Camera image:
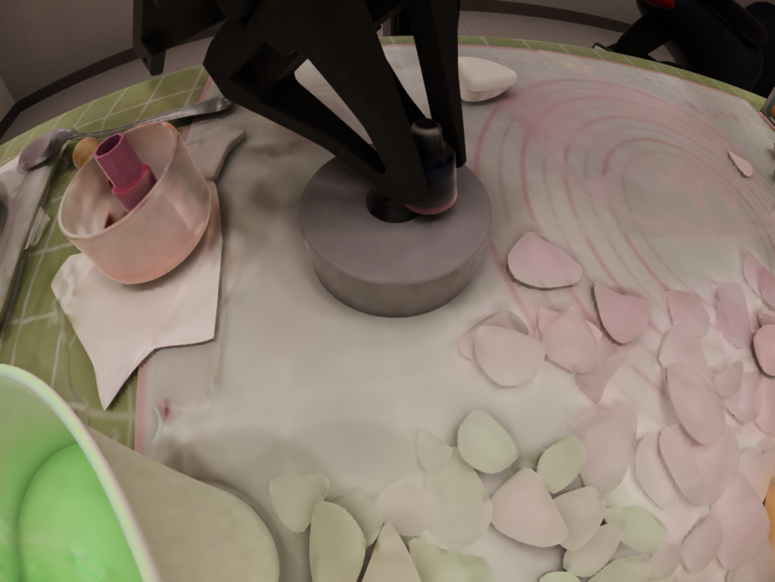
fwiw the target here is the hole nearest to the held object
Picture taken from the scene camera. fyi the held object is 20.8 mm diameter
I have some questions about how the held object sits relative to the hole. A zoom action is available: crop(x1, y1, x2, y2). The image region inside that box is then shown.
crop(310, 80, 550, 320)
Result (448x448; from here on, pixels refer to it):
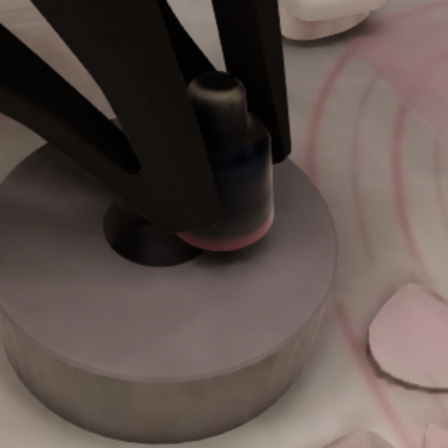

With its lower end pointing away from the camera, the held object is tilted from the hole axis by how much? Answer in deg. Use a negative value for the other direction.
-1

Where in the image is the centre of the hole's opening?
(159, 224)

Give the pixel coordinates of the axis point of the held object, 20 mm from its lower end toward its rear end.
(218, 135)

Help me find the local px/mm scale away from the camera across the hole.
3.6

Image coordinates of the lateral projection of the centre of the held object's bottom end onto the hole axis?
(159, 210)

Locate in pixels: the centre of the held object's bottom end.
(220, 213)

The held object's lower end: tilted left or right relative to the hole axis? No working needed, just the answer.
Right

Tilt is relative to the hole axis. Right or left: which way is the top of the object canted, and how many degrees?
Left, 6 degrees

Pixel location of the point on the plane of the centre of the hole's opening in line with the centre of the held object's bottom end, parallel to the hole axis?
(219, 227)

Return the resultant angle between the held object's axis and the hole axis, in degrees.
6
